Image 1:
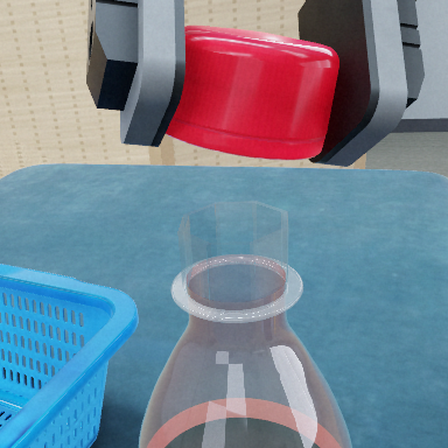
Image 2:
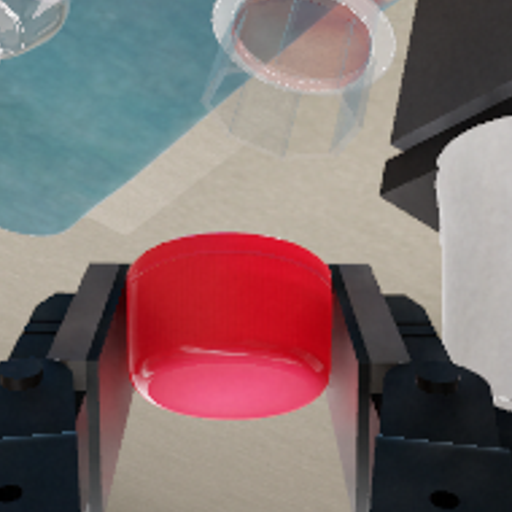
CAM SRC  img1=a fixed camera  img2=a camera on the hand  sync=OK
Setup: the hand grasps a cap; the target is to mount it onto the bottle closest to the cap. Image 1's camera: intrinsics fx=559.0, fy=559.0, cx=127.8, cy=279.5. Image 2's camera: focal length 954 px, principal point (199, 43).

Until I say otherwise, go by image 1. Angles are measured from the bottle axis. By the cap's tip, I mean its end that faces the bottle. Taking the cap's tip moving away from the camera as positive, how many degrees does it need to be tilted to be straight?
4°
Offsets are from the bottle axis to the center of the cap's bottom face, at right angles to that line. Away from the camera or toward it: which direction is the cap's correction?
Away from the camera.
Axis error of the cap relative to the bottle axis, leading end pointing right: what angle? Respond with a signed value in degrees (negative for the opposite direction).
-14
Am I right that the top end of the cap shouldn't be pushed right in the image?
Yes
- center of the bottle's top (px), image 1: (233, 221)
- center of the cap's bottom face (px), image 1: (236, 136)
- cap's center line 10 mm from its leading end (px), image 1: (248, 81)
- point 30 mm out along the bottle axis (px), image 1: (228, 87)
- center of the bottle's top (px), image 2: (279, 115)
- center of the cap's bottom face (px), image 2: (229, 278)
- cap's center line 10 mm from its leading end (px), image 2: (229, 340)
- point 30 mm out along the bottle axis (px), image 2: (232, 282)
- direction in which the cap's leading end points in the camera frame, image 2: [0.02, -0.78, 0.63]
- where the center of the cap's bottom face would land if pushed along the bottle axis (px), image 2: (264, 155)
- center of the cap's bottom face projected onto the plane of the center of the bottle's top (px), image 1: (239, 246)
